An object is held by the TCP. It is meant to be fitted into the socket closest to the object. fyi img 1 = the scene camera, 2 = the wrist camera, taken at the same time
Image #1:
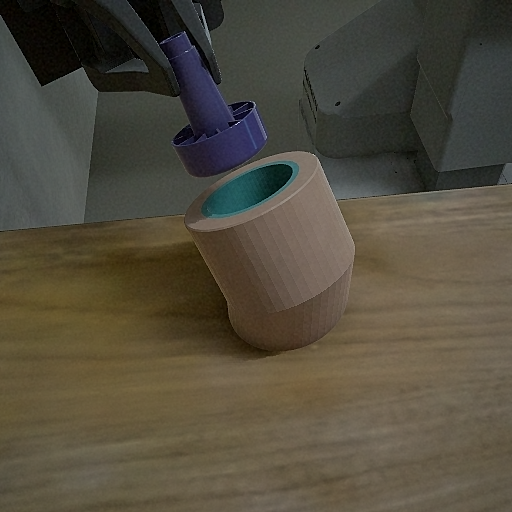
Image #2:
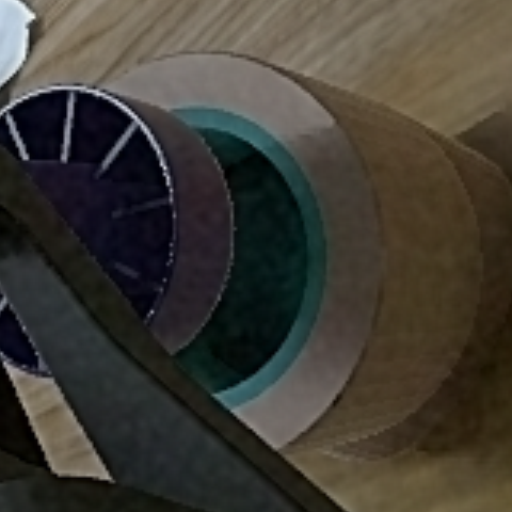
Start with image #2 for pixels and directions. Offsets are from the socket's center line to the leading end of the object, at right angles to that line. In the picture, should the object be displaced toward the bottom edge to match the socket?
Yes
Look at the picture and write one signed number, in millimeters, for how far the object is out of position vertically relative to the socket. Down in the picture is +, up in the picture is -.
-2.8 mm
